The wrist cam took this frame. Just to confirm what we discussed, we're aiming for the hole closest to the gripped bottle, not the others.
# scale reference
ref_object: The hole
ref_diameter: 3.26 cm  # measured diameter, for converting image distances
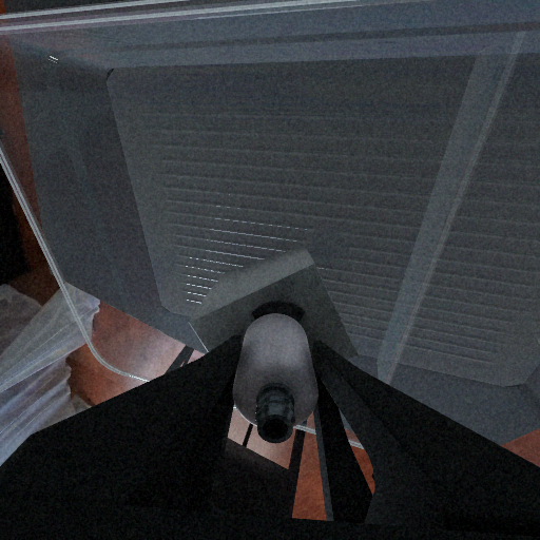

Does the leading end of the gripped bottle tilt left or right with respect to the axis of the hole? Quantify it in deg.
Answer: 0°

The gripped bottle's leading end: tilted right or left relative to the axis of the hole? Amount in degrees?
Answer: 0°

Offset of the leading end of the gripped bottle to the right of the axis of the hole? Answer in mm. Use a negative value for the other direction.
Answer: -1.8

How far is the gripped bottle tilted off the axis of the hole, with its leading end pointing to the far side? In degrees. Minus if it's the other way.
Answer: +1

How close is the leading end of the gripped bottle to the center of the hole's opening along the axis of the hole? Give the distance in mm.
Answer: 1.2 mm

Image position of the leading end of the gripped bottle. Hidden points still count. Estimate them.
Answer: [275, 340]

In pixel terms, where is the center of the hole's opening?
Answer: [279, 331]

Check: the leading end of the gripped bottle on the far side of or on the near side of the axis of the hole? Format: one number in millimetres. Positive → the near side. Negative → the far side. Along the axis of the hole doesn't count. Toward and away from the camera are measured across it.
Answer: -4.3

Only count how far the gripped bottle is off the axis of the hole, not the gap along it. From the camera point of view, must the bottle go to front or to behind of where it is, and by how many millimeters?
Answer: To front, 4.3 mm

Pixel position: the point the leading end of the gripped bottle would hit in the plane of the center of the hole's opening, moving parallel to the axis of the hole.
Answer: [275, 339]

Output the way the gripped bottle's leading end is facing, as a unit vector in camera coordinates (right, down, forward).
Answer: [0.02, -0.26, 0.96]

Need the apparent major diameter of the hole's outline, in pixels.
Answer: 67 px

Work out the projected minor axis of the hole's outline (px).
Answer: 60 px

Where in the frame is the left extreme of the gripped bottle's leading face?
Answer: [244, 341]

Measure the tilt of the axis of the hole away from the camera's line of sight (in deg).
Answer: 29°

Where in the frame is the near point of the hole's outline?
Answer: [278, 300]
